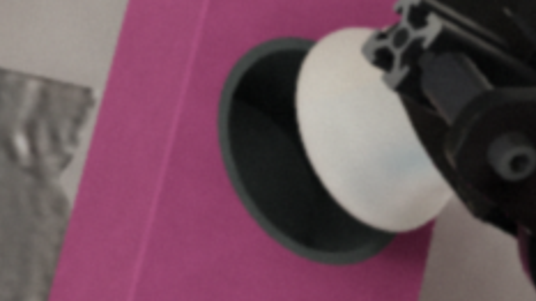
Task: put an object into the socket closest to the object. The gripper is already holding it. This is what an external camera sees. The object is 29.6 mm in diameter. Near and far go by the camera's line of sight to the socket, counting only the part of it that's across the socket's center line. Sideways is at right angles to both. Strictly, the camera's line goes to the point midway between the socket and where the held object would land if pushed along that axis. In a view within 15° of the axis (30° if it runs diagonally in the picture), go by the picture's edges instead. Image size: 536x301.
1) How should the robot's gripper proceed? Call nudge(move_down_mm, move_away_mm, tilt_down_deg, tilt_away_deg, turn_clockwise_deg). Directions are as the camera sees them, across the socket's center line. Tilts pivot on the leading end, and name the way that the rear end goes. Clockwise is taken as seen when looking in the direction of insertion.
nudge(-1.3, -3.3, -3, -7, 0)
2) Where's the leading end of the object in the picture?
[370, 132]
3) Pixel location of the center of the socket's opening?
[315, 150]
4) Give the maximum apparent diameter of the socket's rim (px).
215
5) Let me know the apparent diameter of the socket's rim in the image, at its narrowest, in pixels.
158
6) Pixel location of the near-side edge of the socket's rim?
[244, 188]
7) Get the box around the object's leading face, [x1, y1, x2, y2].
[293, 32, 444, 233]
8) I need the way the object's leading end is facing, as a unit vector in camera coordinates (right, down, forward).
[-0.61, 0.29, 0.74]
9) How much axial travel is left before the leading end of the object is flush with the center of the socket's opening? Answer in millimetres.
8.0 mm
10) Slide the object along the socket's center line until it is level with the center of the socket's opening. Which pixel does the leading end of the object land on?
[335, 150]
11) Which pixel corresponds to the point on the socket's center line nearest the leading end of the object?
[350, 131]
